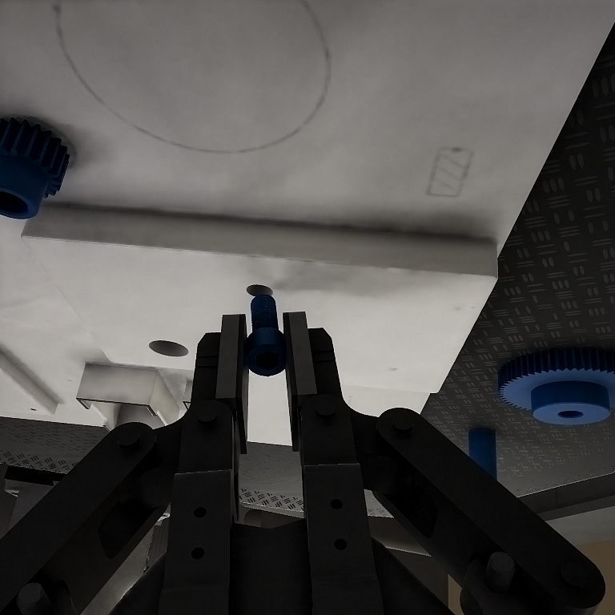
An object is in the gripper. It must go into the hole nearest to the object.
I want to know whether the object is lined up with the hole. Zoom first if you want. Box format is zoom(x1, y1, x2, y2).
zoom(190, 260, 350, 420)
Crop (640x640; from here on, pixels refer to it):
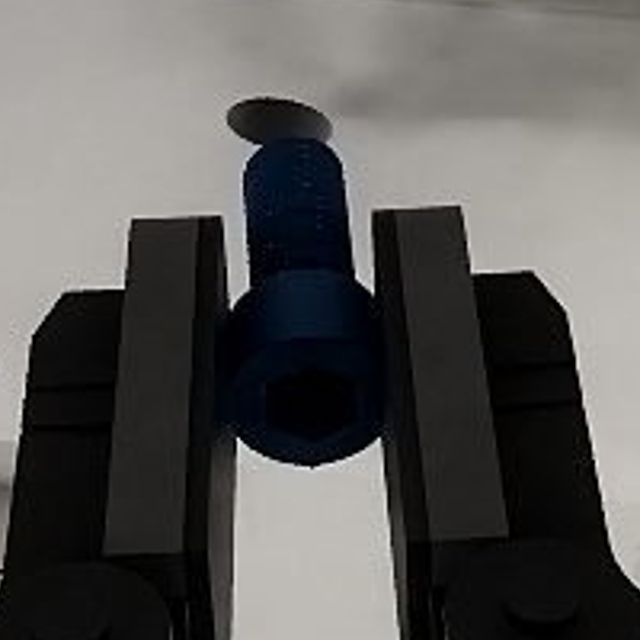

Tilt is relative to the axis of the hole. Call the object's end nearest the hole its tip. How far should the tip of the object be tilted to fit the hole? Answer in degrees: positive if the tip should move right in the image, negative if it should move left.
+8°

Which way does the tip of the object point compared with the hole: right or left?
Left

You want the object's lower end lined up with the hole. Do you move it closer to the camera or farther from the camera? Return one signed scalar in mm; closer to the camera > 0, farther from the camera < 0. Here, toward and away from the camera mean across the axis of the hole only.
-4.7

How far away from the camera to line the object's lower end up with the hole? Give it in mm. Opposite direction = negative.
4.7

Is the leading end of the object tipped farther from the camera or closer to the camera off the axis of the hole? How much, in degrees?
farther, 28 degrees

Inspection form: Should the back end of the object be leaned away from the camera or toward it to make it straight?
The back end should be leaned 28° away from the camera.

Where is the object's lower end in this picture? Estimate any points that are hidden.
(292, 173)

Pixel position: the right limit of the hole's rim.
(332, 134)

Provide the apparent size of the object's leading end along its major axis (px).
101 px

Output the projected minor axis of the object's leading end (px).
81 px

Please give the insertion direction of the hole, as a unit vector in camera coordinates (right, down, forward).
[0.10, -0.88, 0.45]

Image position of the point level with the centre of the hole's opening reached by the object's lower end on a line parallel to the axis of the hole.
(303, 102)
